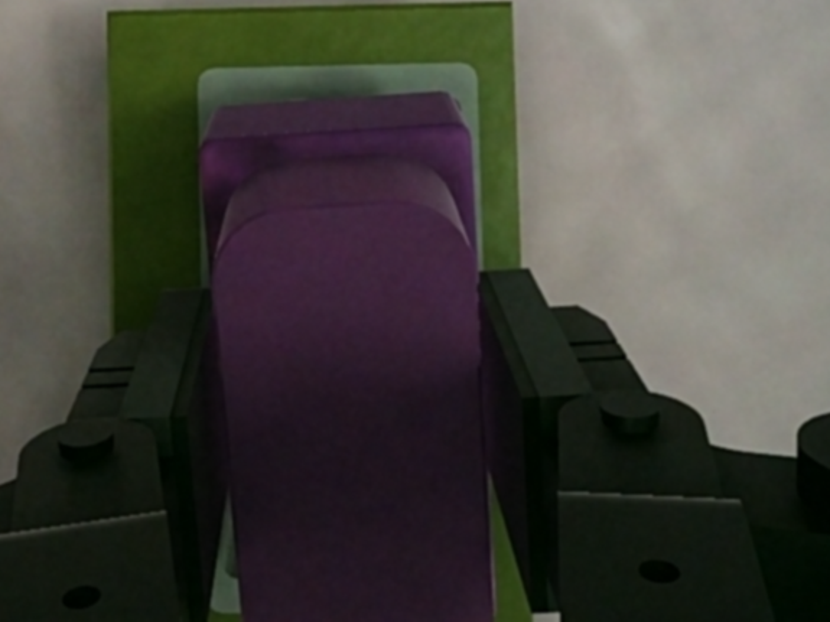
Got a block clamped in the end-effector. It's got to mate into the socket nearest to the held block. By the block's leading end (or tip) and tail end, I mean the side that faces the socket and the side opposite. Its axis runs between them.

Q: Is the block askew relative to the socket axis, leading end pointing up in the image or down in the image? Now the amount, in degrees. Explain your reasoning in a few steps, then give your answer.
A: Leading end at [348, 331]
30 mm back along its center line: [354, 440]
If it were straight, that would be at [356, 370]
The difference has a component of 72.2 px down in the image
At about 9.45 px/mm, that's 72.2 / 9.45 = 7.6 mm
Its tail end leans asin(7.6 / 30) = 15° that way, so its leading end points up in the image
Final answer: 15 degrees up

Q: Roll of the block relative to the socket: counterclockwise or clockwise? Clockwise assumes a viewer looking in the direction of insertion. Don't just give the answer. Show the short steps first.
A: Across its leading end, its midline runs from [230, 337] to [467, 324]
Matched to the socket, that would run from [230, 332] to [467, 330]
So it's rolled about 3° counterclockwise
Final answer: counterclockwise

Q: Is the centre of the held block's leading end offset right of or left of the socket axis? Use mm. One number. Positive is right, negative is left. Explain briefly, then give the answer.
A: Leading end at [348, 331], socket at [342, 335]
Gap along the axis ≈ 11.5 mm
Pushed straight in, it lands at [345, 319]
Its miss has a component of 2.8 px right
Scale that way ≈ 7.16 px/mm
Offset = 2.8 / 7.16 = 0.4 mm
Final answer: 0.4

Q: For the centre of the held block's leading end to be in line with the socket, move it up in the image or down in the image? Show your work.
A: Leading end at [348, 331], socket at [342, 335]
Gap along the axis ≈ 11.5 mm
Pushed straight in, it lands at [345, 319]
Its miss has a component of 15.5 px up in the image
Scale that way ≈ 7.22 px/mm
Offset = 15.5 / 7.22 = 2.1 mm
Final answer: down
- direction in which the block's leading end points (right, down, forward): [0.06, -0.19, 0.98]
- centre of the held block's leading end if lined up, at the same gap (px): [345, 347]
